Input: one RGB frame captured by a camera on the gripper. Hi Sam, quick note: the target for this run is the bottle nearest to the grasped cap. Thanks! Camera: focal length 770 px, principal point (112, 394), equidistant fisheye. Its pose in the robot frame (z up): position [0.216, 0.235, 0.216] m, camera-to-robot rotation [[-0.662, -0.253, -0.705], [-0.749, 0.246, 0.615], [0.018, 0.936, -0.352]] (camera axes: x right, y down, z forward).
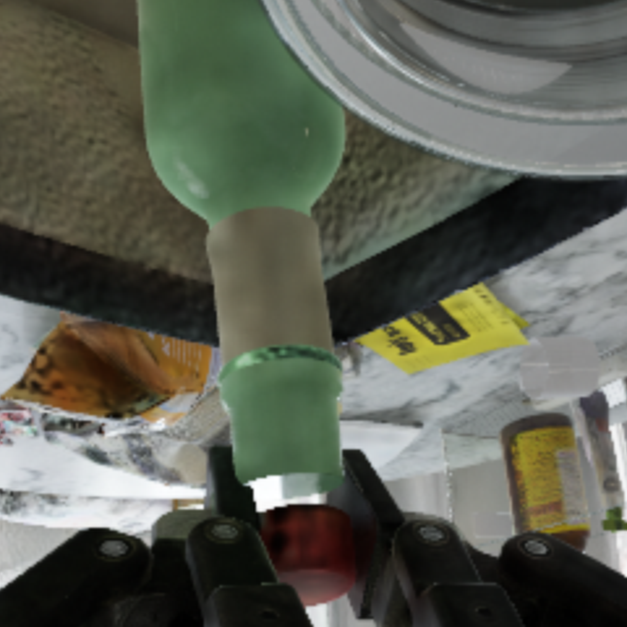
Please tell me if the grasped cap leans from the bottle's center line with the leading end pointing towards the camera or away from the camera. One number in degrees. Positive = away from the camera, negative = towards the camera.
+16
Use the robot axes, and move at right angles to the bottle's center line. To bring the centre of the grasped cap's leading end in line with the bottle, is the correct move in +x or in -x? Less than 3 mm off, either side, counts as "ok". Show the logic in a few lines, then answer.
Move right ≈ 0.1 mm, along [-0.46, -0.89, 0.00]
Move away from the camera ≈ -6.4 mm, along [-0.89, 0.46, 0.00]
x: 0.1 × -0.46 + -6.4 × -0.89 = 5.6 mm
Answer: +x
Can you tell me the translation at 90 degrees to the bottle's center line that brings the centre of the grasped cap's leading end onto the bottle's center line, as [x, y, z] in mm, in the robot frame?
[5.6, -3.0, 0.0]
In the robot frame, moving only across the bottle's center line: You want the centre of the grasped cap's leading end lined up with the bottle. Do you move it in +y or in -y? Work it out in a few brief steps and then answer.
Move right ≈ 0.1 mm, along [-0.46, -0.89, 0.00]
Move away from the camera ≈ -6.4 mm, along [-0.89, 0.46, 0.00]
y: 0.1 × -0.89 + -6.4 × 0.46 = -3.0 mm
Answer: -y
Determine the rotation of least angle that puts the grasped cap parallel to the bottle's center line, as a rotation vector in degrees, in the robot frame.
[-8, -14, 0]
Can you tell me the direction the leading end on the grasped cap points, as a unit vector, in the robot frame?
[-0.23, 0.15, -0.96]
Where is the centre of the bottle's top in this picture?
(290, 487)
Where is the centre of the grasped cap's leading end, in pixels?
(293, 529)
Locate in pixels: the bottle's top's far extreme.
(291, 499)
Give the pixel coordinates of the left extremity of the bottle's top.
(235, 492)
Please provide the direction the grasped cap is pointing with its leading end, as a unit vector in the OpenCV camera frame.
[0.03, -0.80, 0.59]
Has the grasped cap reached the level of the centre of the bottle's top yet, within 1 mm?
No
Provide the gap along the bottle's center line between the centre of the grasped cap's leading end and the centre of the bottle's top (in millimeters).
7.4 mm
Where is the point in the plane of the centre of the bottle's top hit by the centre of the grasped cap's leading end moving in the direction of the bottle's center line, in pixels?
(290, 494)
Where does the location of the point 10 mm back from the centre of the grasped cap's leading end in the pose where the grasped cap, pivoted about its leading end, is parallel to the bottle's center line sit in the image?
(296, 578)
